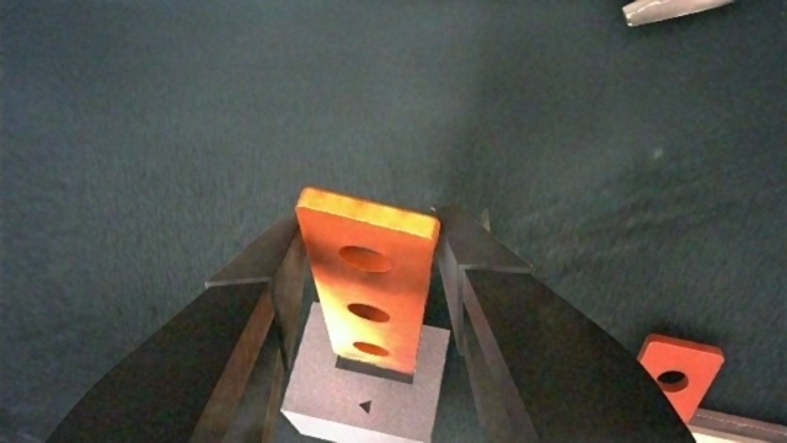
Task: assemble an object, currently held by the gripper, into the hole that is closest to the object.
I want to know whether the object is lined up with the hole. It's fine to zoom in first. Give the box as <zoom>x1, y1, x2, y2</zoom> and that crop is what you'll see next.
<zoom>260, 230, 440, 410</zoom>
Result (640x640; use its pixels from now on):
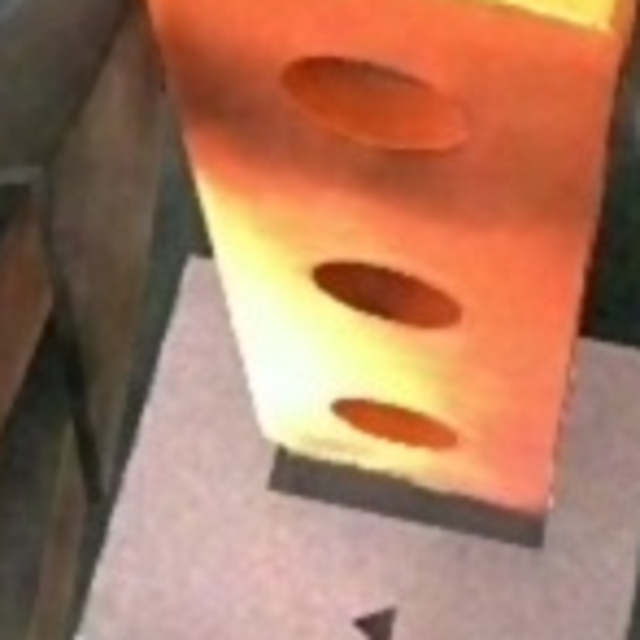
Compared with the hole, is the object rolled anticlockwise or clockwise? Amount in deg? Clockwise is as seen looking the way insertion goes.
clockwise, 2°
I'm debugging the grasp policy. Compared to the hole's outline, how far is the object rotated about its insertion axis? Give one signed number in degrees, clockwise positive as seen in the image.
2°
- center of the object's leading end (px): [409, 453]
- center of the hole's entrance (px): [409, 492]
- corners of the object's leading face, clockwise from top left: [280, 394], [552, 466], [540, 514], [266, 441]
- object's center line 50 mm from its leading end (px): [402, 286]
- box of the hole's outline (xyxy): [266, 435, 552, 550]
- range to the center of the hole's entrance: 23.7 cm
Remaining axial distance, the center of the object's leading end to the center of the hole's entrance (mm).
Can't tell exactly from nearly end-on: probably 4 to 29 mm. A side view would help.
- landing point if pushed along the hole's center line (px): [413, 494]
